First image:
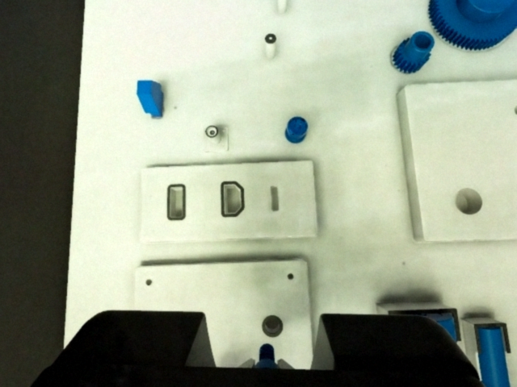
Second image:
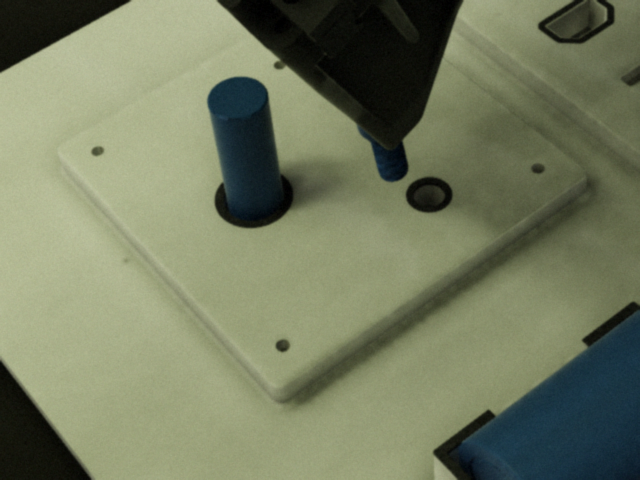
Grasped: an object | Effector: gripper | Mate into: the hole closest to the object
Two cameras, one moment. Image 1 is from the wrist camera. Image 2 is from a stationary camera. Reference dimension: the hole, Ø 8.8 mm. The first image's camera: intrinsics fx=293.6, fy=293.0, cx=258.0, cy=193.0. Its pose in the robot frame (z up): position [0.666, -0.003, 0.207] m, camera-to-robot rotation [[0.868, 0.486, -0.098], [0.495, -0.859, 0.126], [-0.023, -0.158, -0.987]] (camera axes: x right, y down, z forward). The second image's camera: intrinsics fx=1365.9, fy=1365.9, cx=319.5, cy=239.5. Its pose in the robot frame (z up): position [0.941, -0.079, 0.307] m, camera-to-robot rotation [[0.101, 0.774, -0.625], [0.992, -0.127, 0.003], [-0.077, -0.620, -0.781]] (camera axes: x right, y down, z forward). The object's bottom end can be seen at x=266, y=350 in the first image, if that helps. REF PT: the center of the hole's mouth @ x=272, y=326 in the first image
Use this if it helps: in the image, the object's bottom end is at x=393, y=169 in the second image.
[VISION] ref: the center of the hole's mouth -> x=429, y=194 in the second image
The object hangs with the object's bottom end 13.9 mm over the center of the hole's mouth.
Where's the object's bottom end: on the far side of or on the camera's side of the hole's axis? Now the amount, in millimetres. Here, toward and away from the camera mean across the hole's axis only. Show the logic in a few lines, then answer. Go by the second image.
The second image: leading end at x=393, y=169, hole at x=429, y=194
The first image: leading end at x=266, y=350, hole at x=272, y=326
Let g be the gap along the axis, d the offset away from the second image's camera, and s the offset to the right in the second image
s ≈ -9.4 mm
In the second image it looks 6.9 mm out along the axis: 0.65 g + 0.76 d + 0.01 s = 6.9
In the first image it looks 12.1 mm out along the axis: 0.26 g - 0.63 d - 0.73 s = 12.1
Solving: g = 13.8 mm, d = -2.6 mm
=> 2.6 mm to the camera's side
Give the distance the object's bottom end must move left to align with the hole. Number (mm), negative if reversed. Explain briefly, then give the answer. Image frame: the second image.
Leading end at x=393, y=169, hole at x=429, y=194
Gap along the axis ≈ 13.9 mm
Pushed straight in, it lands at x=395, y=202
Its miss has a component of 34.0 px left
Scale that way ≈ 3.6 px/mm
Offset = 34.0 / 3.6 = 9.4 mm
=> -9.4
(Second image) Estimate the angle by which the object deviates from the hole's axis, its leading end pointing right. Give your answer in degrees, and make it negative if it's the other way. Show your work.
Leading end at x=393, y=169
10 mm back along its center line: x=387, y=147
If it were straight, that would be at x=392, y=144
The difference has a component of 4.7 px left
At about 3.79 px/mm, that's 4.7 / 3.79 = 1.2 mm
Its rear end leans asin(1.2 / 10) = 7° that way, so its leading end points right
=> 7
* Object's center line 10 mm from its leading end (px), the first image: x=266, y=360
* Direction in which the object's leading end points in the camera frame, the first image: [0.04, 0.02, 1.00]
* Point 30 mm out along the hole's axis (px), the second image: x=427, y=120
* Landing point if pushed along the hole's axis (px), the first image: x=266, y=341
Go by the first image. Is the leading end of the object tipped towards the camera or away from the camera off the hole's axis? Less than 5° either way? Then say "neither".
Towards
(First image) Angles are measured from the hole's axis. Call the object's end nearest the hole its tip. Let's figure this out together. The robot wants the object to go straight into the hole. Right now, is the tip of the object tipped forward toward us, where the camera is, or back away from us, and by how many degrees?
Forward toward us, 8 degrees.
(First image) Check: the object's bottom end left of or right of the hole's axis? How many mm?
4.0 mm left
